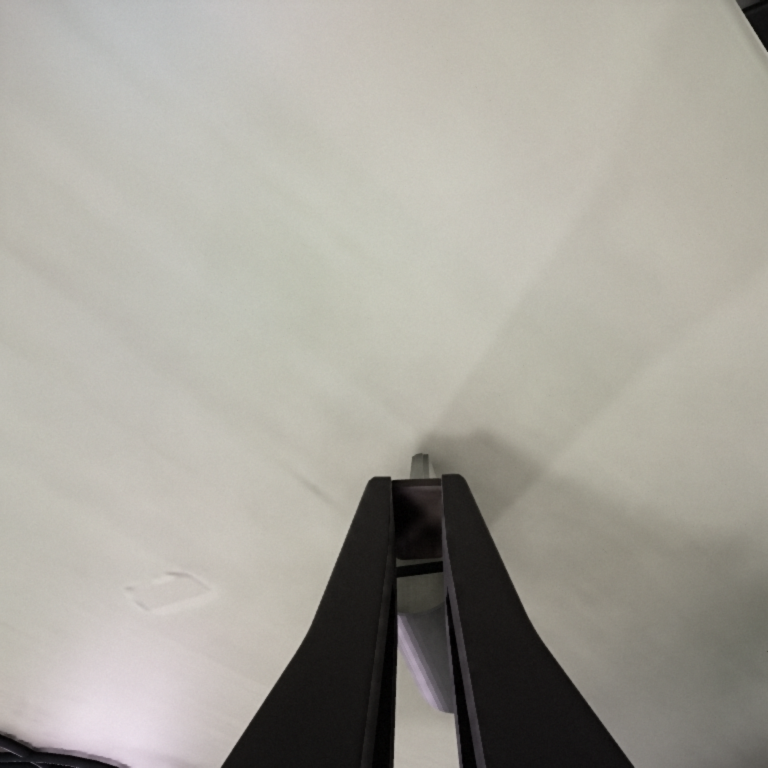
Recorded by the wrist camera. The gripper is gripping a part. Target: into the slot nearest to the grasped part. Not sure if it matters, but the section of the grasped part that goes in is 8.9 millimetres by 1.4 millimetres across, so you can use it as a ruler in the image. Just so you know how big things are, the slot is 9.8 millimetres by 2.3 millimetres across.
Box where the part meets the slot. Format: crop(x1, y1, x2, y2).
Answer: crop(330, 430, 500, 600)
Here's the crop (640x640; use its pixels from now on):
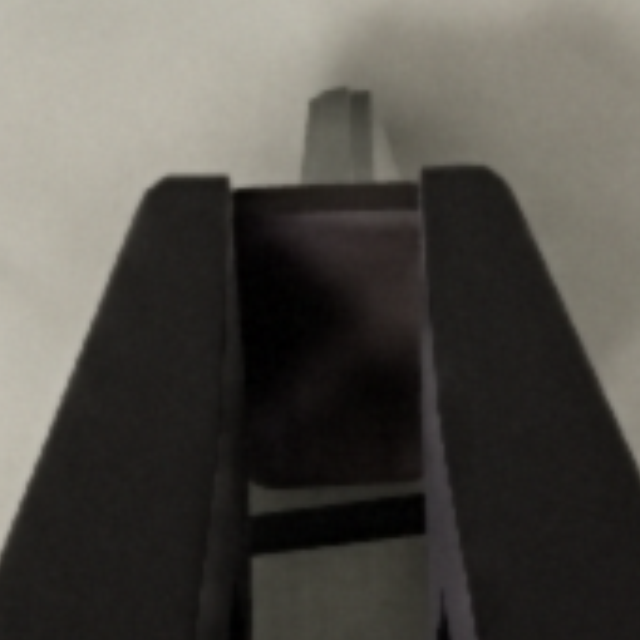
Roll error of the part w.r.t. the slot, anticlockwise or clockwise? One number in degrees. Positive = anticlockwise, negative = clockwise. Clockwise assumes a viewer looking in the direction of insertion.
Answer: 1
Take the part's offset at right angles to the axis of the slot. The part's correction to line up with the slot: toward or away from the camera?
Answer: Away
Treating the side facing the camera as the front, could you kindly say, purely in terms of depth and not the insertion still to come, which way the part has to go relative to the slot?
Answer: Toward the back
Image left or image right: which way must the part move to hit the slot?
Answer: Image left
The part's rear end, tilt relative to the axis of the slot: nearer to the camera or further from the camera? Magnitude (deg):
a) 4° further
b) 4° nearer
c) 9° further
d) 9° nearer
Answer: d
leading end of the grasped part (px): (340, 474)
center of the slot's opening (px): (323, 526)
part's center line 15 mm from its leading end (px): (324, 275)
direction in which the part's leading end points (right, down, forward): [0.08, 0.71, 0.70]
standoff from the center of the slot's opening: 3.7 mm
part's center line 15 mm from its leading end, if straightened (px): (250, 254)
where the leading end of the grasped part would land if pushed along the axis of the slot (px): (359, 523)
